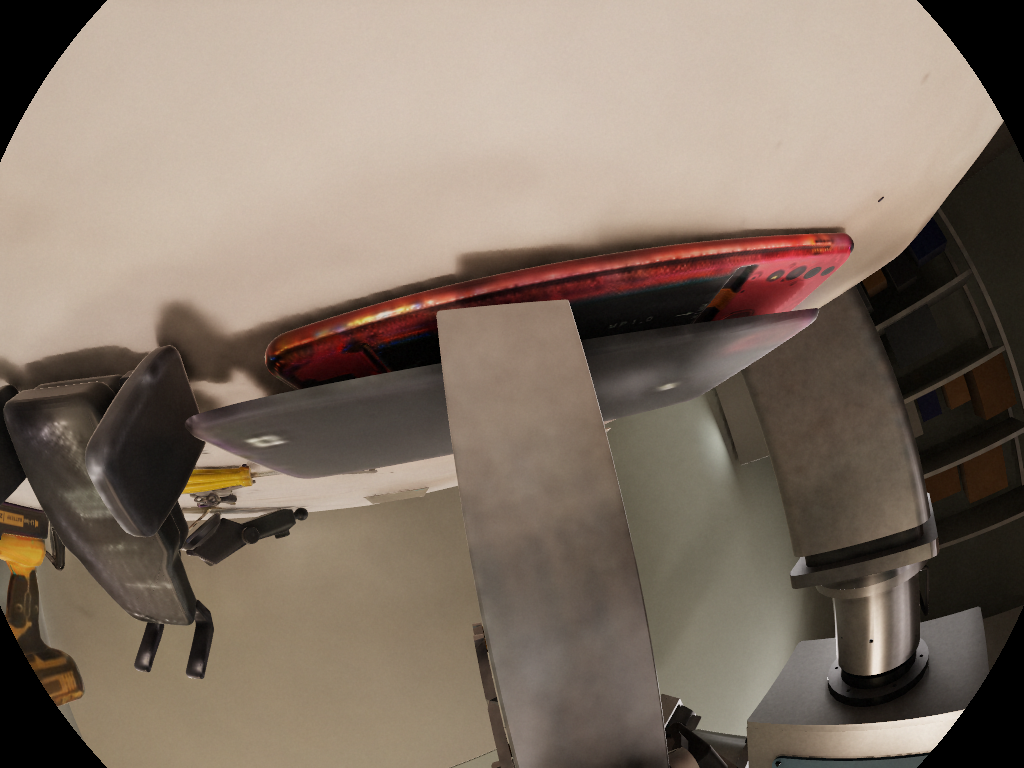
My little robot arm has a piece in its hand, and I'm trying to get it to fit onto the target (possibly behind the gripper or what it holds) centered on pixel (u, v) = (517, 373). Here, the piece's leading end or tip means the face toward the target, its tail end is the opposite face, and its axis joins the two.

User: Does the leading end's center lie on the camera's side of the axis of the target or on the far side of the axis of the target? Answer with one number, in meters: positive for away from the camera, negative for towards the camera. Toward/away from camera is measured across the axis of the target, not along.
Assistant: +0.003
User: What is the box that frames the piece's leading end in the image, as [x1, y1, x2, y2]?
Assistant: [149, 305, 829, 476]
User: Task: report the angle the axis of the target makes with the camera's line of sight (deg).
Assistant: 71
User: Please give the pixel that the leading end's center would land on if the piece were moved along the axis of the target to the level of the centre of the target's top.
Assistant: (520, 376)
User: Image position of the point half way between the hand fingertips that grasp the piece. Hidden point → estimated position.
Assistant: (480, 363)
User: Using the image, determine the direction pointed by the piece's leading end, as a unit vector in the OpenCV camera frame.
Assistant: [-0.23, -0.92, 0.31]
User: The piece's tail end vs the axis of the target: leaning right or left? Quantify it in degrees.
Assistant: 0°
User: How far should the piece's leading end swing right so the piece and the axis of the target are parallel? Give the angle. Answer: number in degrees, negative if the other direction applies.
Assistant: 0
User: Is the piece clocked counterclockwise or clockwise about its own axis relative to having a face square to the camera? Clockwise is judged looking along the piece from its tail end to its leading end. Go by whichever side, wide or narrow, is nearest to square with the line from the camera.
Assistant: Clockwise
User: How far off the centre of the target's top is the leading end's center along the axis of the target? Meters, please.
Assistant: 0.010 m
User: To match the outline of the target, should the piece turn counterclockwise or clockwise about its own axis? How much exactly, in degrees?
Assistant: 7° counterclockwise
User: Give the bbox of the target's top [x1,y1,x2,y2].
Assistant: [263, 266, 745, 439]
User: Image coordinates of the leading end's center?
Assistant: (529, 407)
